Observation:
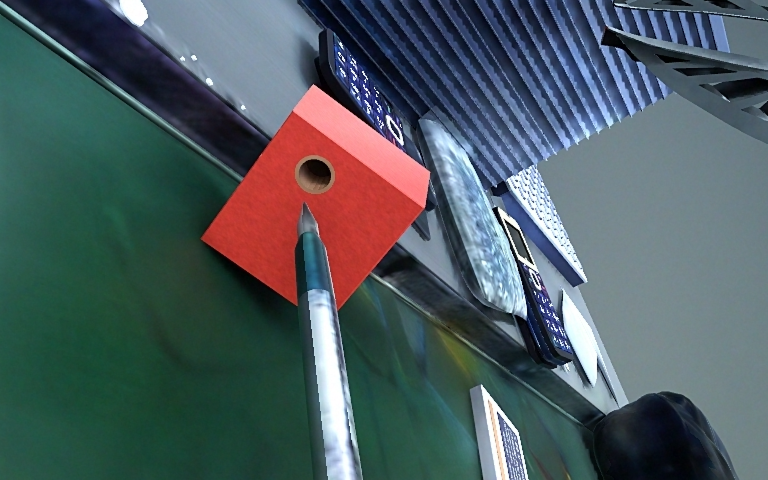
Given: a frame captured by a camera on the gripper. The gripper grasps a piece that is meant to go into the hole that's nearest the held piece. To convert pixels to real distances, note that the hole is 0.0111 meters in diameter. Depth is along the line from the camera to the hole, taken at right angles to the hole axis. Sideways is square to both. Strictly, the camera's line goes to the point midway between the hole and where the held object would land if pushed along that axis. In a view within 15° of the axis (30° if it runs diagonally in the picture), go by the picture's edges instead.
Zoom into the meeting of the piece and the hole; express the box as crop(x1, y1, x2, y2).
crop(240, 130, 380, 270)
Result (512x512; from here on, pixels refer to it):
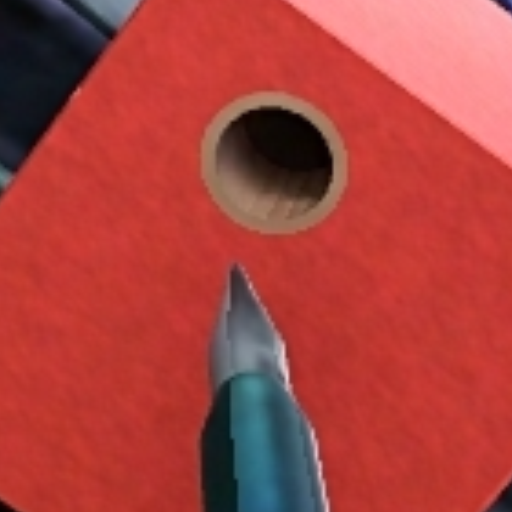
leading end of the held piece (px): [235, 266]
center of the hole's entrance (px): [273, 164]
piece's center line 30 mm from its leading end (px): [257, 454]
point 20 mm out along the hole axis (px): [233, 238]
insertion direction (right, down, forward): [0.10, -0.40, 0.91]
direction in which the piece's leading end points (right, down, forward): [-0.14, -0.56, 0.82]
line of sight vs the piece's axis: 31°
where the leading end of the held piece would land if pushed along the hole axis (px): [256, 226]

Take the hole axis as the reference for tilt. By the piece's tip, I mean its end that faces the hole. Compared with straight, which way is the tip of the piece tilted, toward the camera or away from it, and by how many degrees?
Toward the camera, 3°

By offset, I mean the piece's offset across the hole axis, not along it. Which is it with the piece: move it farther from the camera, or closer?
Move it closer to the camera, 6 mm.

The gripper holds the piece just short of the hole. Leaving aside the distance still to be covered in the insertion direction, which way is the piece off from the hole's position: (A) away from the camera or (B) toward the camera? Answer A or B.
A
